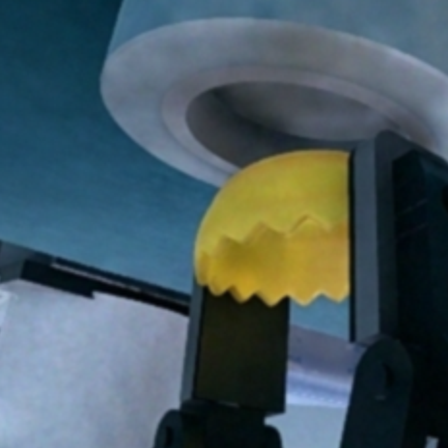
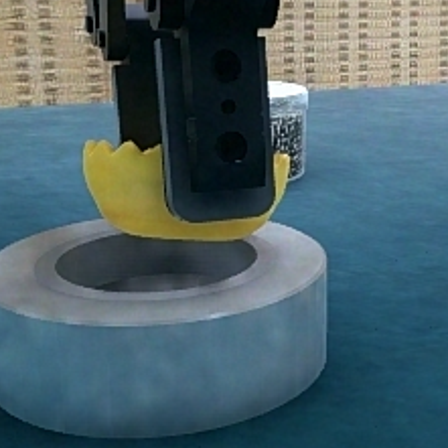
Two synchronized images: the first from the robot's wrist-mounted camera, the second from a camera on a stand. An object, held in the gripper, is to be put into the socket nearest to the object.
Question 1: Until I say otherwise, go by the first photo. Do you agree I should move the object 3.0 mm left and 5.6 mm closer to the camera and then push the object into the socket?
No. Swing the object's back end 13.6° left and 5.3° farther from the camera, pivoting on its leading end. Then make that move, and guide it straight in.

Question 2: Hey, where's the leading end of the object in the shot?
[307, 180]

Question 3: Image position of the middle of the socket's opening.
[299, 142]

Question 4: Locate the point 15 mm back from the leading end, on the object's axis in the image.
[313, 247]

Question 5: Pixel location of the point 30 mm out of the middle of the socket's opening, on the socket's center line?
[273, 284]

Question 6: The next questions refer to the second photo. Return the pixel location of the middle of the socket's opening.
[158, 257]

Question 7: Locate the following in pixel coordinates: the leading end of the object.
[183, 236]

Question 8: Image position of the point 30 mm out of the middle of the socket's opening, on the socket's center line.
[152, 133]

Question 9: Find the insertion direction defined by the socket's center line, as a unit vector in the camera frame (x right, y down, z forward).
[-0.01, 0.97, 0.25]

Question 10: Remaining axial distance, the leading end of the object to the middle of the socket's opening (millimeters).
5.6 mm

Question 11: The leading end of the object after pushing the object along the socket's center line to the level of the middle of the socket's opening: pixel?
[184, 258]

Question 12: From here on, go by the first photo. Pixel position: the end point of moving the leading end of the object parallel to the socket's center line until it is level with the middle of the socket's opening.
[311, 156]

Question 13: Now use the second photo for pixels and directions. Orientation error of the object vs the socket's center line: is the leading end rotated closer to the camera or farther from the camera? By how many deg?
13.5° closer

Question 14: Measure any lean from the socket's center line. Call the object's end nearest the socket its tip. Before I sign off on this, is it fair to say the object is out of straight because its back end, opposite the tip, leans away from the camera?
Yes

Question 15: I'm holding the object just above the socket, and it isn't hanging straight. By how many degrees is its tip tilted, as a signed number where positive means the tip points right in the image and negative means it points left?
-5.8°

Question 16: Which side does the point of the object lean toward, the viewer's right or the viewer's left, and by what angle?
The viewer's left, 5.8°
